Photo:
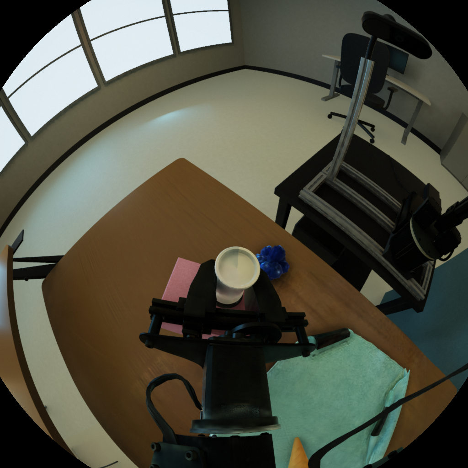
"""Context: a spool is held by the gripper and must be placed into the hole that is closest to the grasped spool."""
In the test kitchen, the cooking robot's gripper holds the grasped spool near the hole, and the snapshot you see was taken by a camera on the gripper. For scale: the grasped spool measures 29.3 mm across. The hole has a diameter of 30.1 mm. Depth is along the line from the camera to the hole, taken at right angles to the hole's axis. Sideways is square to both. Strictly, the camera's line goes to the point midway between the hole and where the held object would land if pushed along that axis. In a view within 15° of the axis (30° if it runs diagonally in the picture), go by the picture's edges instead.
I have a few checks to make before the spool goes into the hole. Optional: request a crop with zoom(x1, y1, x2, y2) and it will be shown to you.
zoom(180, 210, 280, 310)
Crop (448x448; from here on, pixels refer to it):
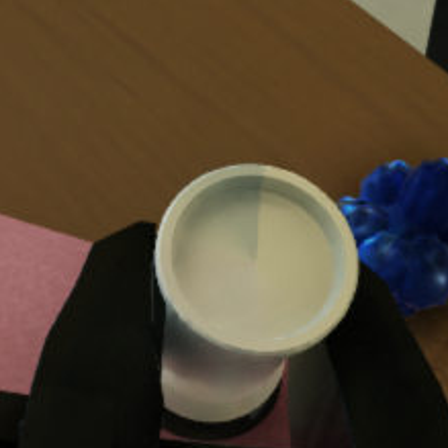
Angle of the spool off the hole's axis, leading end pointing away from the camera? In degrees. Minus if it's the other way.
15.2
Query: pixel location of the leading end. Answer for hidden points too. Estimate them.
x=209, y=348
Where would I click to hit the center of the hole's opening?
x=200, y=363
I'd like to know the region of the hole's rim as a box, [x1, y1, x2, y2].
[124, 299, 272, 432]
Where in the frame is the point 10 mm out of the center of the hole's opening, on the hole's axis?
x=213, y=338
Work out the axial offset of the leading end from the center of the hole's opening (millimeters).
5.6
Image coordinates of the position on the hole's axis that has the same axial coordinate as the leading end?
x=207, y=349
